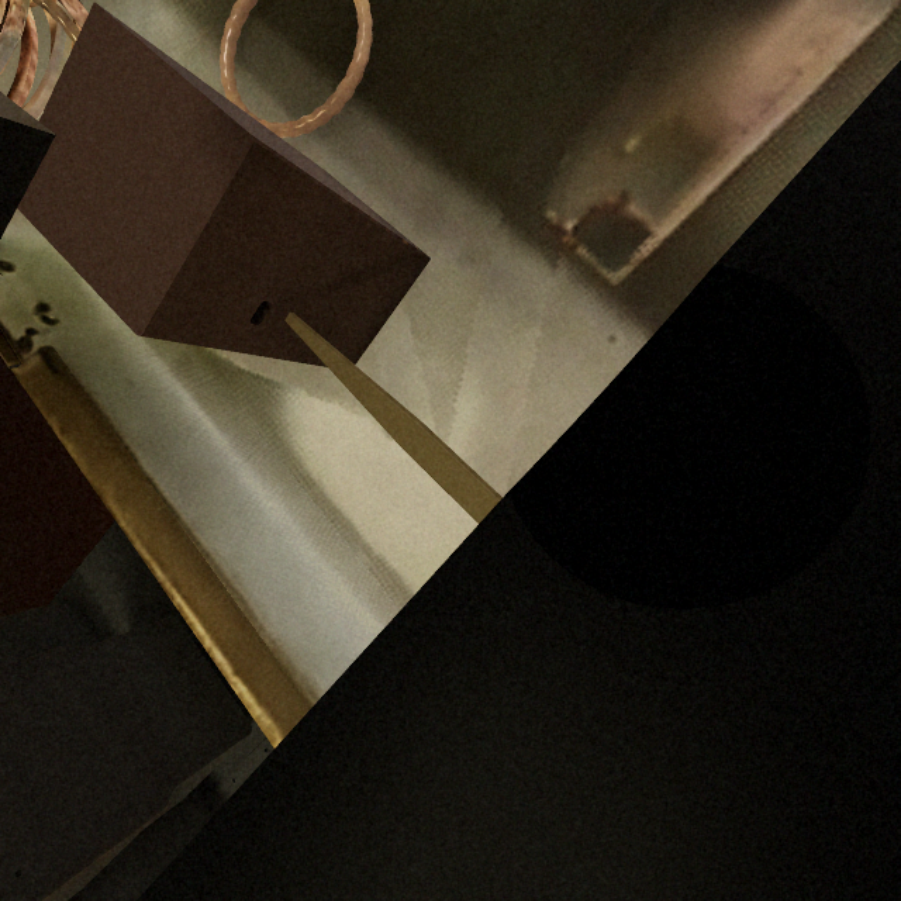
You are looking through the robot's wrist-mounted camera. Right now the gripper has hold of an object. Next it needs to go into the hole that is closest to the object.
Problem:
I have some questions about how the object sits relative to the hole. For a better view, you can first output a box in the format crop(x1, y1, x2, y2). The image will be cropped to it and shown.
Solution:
crop(210, 210, 380, 380)
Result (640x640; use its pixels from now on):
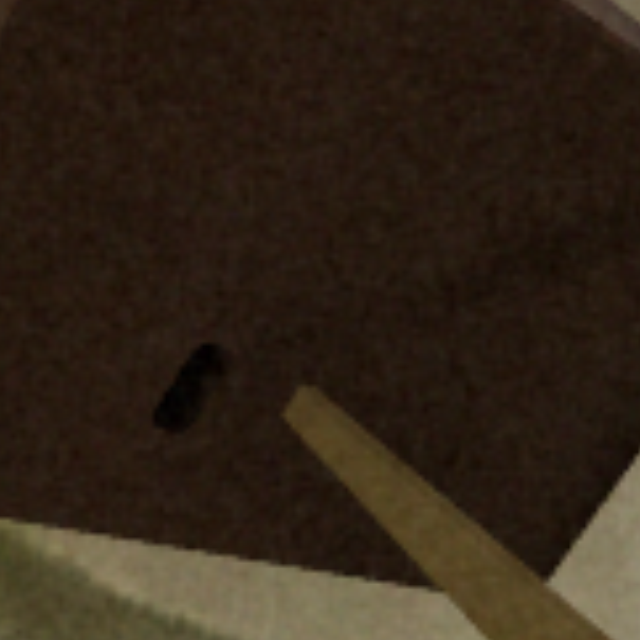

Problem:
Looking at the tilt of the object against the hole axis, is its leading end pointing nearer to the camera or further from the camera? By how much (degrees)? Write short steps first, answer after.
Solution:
Leading end at [299, 402]
20 mm back along its center line: [512, 607]
If it were straight, that would be at [512, 603]
The difference has a component of 2.4 px further from the camera
At about 7.66 px/mm, that's 2.4 / 7.66 = 0.3 mm
Its back end leans asin(0.3 / 20) = 1° that way, so its leading end points nearer to the camera
So: 1° nearer

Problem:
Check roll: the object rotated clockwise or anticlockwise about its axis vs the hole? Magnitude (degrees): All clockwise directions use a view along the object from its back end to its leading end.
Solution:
2° anticlockwise

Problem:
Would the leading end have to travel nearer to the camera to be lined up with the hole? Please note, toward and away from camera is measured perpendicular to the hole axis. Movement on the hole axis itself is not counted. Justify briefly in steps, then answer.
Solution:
Leading end at [299, 402], hole at [192, 388]
Gap along the axis ≈ 4.0 mm
Pushed straight in, it lands at [258, 363]
Its miss has a component of 29.9 px further from the camera
Scale that way ≈ 10.03 px/mm
Offset = 29.9 / 10.03 = 3.0 mm
So: yes

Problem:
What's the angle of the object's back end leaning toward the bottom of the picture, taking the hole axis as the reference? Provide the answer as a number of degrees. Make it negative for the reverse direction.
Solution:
0

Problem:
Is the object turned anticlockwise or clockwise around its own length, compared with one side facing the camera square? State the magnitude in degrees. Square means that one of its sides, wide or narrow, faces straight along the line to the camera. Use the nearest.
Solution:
19° anticlockwise
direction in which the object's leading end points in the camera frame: [-0.71, -0.67, 0.23]
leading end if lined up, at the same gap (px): [233, 427]
